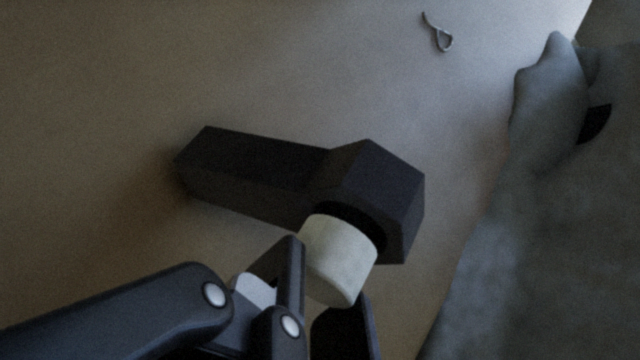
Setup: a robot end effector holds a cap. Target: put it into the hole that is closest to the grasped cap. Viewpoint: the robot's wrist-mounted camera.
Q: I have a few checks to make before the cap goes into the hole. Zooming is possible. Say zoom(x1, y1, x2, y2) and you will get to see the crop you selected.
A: zoom(290, 100, 490, 300)
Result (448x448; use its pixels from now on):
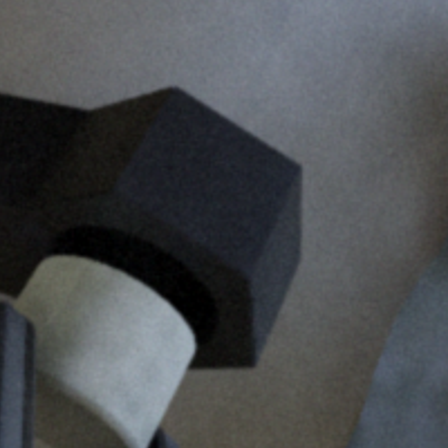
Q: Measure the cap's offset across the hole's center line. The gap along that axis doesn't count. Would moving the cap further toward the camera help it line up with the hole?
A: No
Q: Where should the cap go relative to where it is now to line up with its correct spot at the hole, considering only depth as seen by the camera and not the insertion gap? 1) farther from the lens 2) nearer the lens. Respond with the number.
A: 1
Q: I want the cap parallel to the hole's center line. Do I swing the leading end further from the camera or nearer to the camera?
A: Further
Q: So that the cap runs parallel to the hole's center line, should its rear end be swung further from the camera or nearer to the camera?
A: Nearer
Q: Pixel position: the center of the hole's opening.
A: [130, 290]
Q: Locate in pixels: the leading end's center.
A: [113, 311]
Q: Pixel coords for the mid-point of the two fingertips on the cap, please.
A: [41, 412]
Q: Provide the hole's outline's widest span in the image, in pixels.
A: 187
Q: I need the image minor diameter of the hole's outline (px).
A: 96
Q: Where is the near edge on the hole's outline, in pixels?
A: [155, 245]
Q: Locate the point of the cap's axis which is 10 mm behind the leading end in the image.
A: [82, 368]
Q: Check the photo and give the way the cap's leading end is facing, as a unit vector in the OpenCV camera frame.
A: [0.47, -0.73, 0.49]
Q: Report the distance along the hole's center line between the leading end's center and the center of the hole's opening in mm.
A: 9.7 mm
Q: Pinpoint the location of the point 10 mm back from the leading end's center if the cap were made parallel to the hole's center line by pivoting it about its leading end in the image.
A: [84, 366]
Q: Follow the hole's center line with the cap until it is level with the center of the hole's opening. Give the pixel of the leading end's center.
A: [140, 263]
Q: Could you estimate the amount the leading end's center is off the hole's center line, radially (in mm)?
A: 8.7
